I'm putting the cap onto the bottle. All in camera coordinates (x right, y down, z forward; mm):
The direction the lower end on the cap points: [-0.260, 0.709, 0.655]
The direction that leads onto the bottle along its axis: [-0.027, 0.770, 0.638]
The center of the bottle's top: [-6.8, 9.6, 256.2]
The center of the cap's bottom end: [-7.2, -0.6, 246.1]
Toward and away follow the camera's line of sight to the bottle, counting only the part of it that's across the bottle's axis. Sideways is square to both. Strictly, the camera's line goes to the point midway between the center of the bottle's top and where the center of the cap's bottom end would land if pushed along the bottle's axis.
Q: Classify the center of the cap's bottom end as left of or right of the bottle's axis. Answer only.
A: Left
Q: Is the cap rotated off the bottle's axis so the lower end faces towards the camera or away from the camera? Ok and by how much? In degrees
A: Away, 3°
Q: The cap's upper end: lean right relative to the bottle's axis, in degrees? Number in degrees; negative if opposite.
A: 14
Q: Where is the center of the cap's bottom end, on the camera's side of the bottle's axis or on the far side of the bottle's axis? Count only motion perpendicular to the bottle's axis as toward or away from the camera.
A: Camera's side
